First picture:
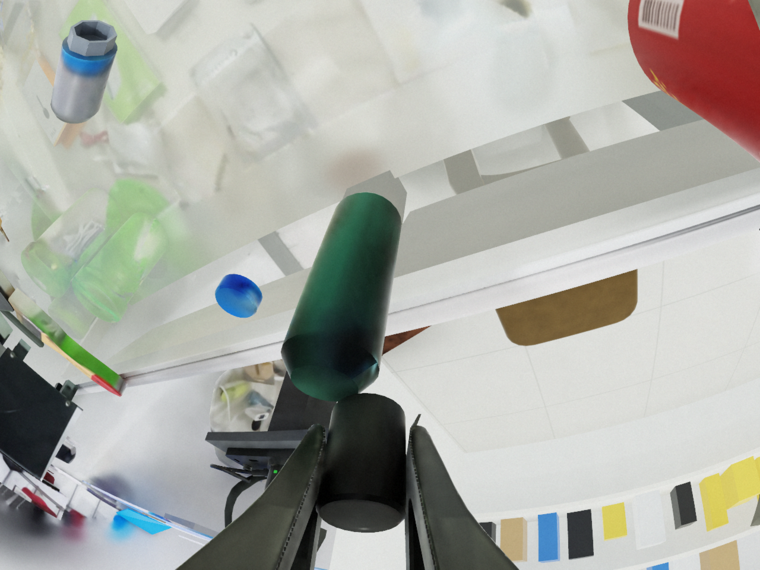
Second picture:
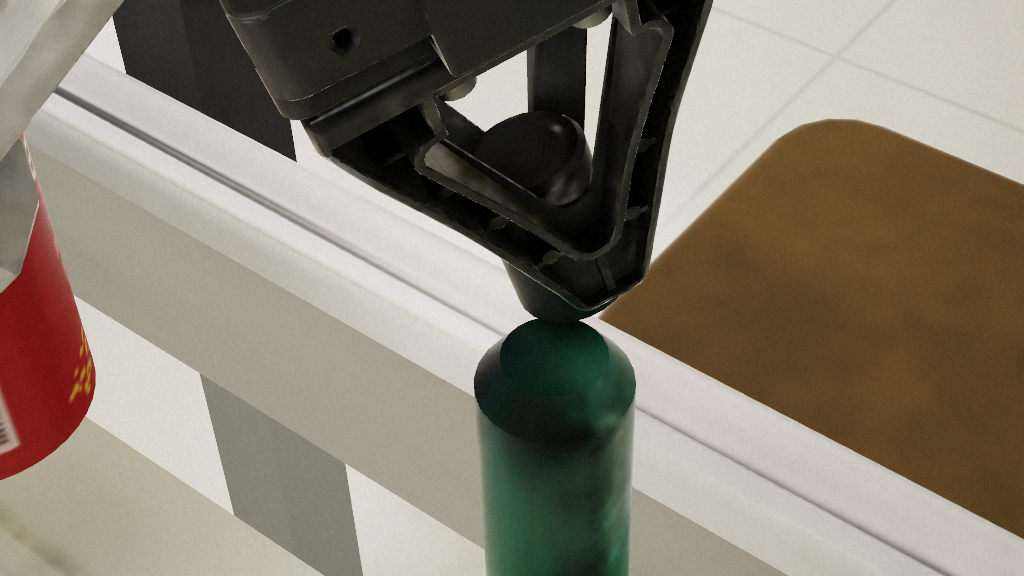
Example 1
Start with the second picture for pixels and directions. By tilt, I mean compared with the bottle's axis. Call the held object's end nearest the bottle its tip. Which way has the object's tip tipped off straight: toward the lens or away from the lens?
Away from the lens, by 2°.
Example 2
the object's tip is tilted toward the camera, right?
no
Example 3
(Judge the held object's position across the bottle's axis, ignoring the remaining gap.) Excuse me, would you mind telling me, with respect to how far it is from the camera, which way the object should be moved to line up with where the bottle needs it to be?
Nearer the camera
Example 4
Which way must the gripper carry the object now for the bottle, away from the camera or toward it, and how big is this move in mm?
Toward the camera, 15.4 mm.
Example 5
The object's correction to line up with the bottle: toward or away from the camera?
Toward
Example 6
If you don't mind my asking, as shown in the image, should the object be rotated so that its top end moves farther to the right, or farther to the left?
Its top end should move 16° farther to the right.
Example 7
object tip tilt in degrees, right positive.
16
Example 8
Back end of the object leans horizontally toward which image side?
Left
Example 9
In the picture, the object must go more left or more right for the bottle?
More left
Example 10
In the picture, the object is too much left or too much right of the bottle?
Too much right
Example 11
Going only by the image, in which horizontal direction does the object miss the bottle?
Rightward
